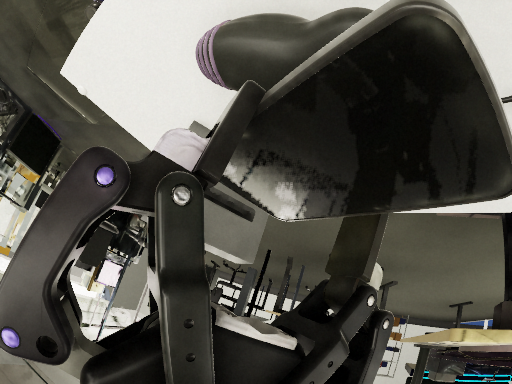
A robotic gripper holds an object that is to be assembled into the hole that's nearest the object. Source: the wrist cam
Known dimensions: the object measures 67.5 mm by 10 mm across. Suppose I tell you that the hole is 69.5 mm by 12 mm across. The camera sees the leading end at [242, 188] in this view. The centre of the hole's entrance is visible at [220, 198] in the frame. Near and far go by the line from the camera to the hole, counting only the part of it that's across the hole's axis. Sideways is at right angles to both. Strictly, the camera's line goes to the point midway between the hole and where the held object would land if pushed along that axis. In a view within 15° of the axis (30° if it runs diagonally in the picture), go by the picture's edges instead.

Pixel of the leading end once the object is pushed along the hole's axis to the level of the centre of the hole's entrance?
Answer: [205, 205]
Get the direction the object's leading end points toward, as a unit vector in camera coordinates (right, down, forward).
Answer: [-0.48, 0.13, 0.87]
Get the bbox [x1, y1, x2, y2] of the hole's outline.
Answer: [180, 172, 256, 222]
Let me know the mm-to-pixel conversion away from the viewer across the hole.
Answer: 1.1
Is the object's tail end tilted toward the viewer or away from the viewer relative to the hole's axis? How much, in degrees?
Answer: Toward, 5 degrees
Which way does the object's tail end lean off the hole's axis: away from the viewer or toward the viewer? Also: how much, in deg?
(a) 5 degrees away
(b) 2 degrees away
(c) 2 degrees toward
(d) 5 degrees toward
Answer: d
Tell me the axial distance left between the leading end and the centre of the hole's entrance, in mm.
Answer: 61 mm
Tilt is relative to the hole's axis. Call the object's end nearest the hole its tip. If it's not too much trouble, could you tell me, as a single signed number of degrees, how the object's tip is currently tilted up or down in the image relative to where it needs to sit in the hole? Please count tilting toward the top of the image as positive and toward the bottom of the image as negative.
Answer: +3°
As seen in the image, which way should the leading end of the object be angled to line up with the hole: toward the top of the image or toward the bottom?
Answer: bottom
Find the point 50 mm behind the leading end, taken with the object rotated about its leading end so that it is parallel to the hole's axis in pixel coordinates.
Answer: [296, 163]
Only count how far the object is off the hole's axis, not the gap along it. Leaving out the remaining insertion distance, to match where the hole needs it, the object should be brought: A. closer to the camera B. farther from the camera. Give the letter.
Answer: B
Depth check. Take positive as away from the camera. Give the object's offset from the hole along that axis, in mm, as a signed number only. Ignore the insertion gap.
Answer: -15
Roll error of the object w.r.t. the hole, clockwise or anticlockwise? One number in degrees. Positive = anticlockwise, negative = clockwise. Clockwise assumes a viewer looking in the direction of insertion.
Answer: -4
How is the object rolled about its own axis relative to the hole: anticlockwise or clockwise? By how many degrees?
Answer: Clockwise, 4 degrees
